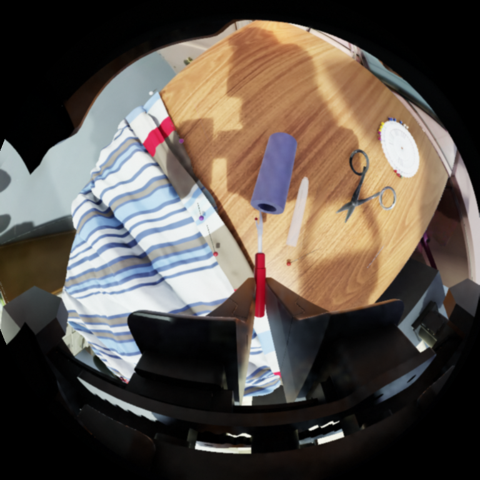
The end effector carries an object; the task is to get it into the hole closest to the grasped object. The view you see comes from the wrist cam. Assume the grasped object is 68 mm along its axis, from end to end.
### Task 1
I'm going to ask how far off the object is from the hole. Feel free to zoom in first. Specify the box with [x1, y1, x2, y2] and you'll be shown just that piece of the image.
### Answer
[220, 180, 320, 280]
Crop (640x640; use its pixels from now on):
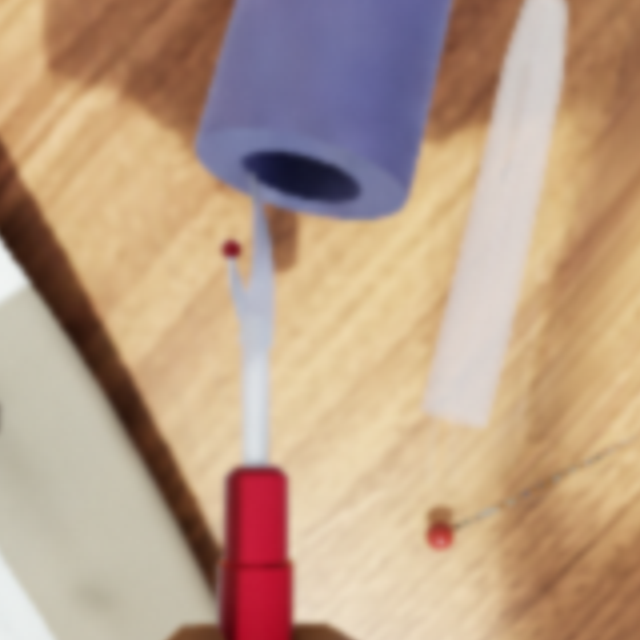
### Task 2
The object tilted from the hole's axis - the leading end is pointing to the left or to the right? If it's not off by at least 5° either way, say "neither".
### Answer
Left
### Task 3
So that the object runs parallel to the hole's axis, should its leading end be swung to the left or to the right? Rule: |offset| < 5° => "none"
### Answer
Right
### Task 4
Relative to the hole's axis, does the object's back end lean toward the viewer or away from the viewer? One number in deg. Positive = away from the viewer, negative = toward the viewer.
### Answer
9
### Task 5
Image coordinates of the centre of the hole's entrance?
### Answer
(300, 177)
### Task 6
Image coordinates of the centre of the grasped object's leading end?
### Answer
(254, 170)
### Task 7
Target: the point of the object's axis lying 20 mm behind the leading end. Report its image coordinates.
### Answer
(257, 383)
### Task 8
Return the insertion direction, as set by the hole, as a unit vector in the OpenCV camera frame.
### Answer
[0.28, -0.95, 0.13]
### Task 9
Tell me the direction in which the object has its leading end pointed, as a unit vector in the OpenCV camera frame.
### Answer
[-0.01, -1.00, 0.01]
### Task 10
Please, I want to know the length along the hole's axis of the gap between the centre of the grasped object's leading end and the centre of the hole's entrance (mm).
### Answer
0.7
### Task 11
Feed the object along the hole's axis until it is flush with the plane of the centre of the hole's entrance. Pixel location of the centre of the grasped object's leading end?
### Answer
(256, 163)
